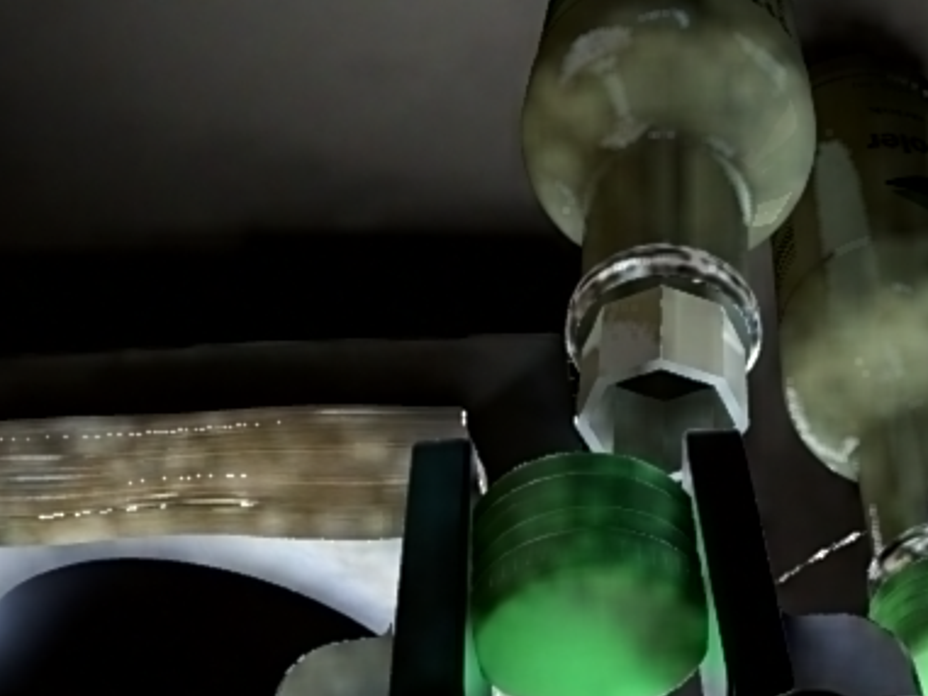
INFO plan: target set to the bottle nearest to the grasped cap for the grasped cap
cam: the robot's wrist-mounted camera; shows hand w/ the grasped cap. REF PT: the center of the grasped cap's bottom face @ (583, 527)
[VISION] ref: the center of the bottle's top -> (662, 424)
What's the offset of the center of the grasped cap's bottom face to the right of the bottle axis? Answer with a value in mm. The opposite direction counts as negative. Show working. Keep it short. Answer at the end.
Leading end at (583, 527), bottle at (662, 424)
Gap along the axis ≈ 17.0 mm
Pushed straight on, it lands at (592, 422)
Its miss has a component of 70.3 px to the left
Scale that way ≈ 8.36 px/mm
Offset = 70.3 / 8.36 = 8.4 mm
Answer: -8.4
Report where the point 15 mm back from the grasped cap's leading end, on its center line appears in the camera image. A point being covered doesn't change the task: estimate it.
(589, 633)
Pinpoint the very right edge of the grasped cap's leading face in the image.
(698, 524)
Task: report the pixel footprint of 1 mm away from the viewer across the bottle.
6.1
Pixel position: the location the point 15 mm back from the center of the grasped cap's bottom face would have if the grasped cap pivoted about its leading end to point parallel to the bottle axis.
(575, 635)
